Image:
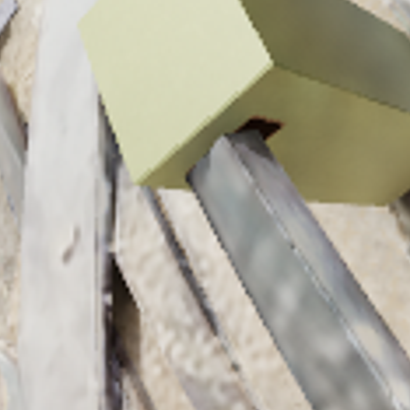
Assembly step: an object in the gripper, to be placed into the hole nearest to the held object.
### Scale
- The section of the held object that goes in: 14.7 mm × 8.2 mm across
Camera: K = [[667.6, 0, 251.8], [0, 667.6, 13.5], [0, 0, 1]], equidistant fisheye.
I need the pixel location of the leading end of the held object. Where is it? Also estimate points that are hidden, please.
[218, 150]
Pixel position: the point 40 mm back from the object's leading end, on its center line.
[346, 358]
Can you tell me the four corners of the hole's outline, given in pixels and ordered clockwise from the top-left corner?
[189, 170], [252, 117], [284, 124], [223, 175]
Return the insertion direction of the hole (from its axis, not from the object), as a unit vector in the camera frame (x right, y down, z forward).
[-0.40, -0.71, 0.58]
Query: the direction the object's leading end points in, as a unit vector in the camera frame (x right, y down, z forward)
[-0.49, -0.70, 0.53]
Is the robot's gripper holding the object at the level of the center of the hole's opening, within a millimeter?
yes
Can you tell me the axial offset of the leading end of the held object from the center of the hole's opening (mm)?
1 mm
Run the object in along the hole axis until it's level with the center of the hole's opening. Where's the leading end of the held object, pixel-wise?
[216, 147]
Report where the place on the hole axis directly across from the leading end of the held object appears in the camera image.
[238, 151]
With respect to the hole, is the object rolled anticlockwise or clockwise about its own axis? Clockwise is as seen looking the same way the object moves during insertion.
anticlockwise
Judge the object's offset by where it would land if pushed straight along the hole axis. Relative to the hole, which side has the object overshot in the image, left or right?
Left
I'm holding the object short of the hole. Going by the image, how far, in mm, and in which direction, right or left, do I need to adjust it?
3 mm, right
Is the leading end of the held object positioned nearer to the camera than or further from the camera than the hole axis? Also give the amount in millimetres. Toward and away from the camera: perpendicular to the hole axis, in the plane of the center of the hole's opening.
nearer, 4 mm
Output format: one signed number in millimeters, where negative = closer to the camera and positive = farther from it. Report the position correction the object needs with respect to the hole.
4
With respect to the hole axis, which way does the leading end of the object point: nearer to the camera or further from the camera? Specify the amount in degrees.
nearer, 2.3°
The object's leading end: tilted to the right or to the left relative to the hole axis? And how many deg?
left, 5.0°
